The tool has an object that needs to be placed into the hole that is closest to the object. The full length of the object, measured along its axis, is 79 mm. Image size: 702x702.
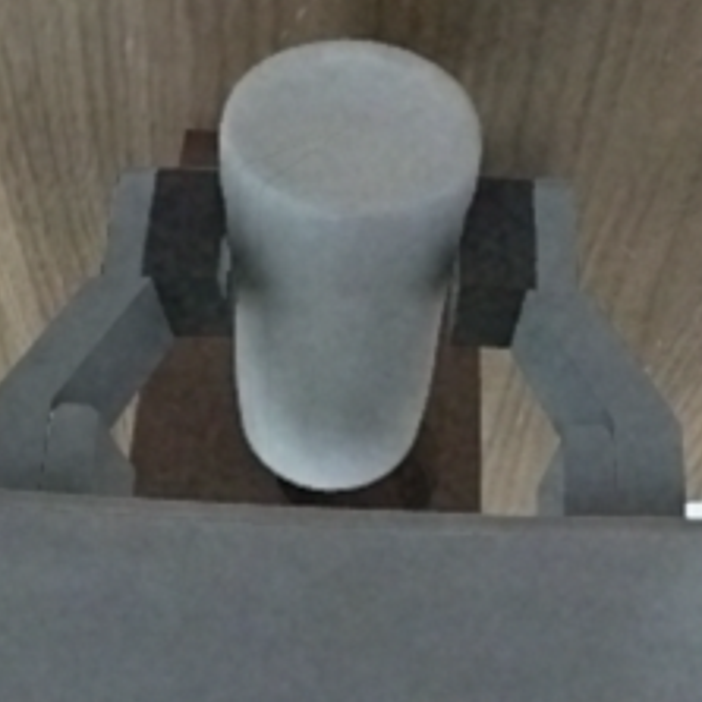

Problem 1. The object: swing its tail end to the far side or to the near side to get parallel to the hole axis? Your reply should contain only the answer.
Far side
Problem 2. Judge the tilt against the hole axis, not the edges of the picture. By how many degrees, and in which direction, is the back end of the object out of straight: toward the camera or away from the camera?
2°, toward the camera
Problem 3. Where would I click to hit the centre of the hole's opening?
[357, 459]
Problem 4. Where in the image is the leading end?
[330, 416]
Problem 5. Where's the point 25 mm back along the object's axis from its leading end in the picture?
[335, 347]
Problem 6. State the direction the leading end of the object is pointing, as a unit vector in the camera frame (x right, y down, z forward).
[-0.04, 0.52, 0.86]
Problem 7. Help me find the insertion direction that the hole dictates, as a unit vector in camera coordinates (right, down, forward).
[-0.05, 0.54, 0.84]
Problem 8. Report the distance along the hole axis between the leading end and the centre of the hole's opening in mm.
16.6 mm
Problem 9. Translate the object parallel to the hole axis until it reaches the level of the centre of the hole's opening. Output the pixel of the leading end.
[326, 456]
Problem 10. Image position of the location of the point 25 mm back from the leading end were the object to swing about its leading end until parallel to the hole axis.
[336, 343]
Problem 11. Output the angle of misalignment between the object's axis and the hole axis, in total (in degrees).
2
